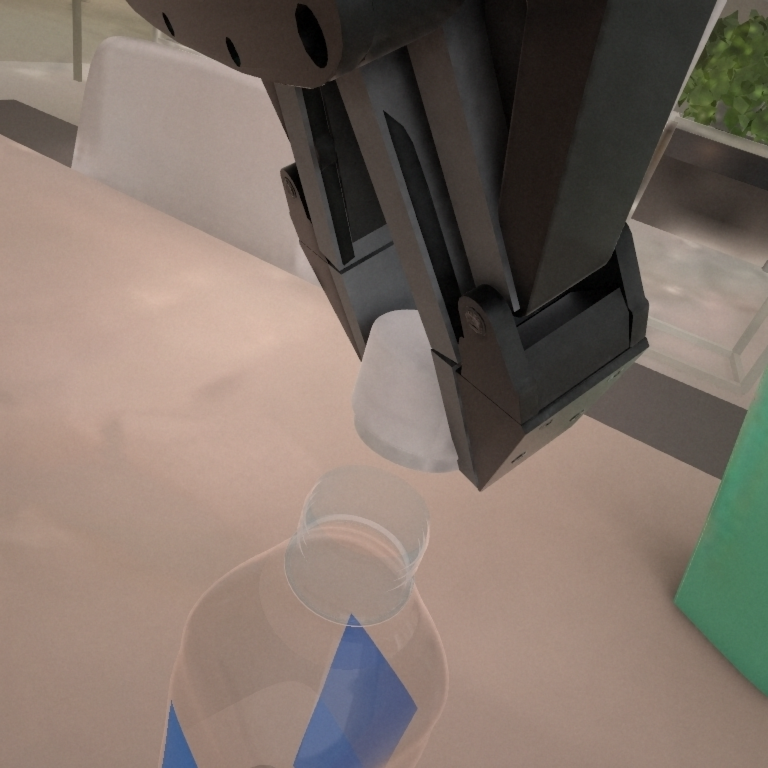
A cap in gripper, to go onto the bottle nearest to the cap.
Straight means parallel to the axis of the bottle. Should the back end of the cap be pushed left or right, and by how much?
Right, 2°
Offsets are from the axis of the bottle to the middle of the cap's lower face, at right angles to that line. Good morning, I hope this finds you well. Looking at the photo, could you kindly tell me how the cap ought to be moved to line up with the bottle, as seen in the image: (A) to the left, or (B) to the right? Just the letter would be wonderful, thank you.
A
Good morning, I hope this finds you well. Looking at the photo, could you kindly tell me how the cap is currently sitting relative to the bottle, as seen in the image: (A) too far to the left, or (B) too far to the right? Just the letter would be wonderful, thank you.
B
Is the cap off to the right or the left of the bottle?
It's off to the right.
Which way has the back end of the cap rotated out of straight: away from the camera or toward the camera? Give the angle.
Away from the camera, 5°
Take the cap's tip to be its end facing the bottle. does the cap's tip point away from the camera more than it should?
no
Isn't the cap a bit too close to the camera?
No
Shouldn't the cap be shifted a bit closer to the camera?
Yes
